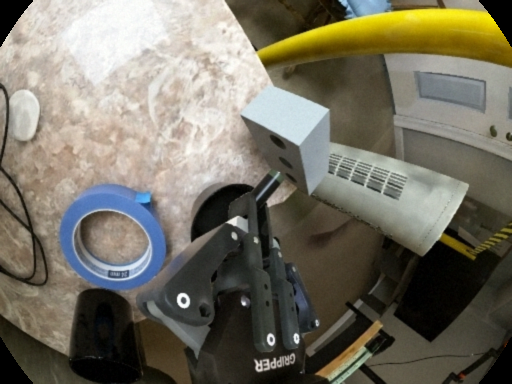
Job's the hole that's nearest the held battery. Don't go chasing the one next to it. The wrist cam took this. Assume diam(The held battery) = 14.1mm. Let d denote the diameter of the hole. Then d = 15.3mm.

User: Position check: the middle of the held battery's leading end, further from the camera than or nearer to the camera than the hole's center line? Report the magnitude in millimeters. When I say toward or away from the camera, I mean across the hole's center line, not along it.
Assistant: Can't tell exactly from this view: probably between 10.0 mm nearer and 4.0 mm further. I'd look again from closer, or from another side.
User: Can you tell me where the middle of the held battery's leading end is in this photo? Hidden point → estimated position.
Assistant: (278, 172)
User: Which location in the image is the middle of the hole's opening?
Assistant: (285, 162)
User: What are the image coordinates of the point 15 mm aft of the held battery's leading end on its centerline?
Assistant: (266, 186)
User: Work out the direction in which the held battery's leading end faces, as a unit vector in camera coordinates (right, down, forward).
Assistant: [0.64, -0.77, 0.03]
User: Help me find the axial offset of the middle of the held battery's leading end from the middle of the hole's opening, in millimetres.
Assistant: 12.3
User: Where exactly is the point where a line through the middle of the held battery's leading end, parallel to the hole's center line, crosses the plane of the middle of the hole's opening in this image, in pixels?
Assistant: (288, 161)
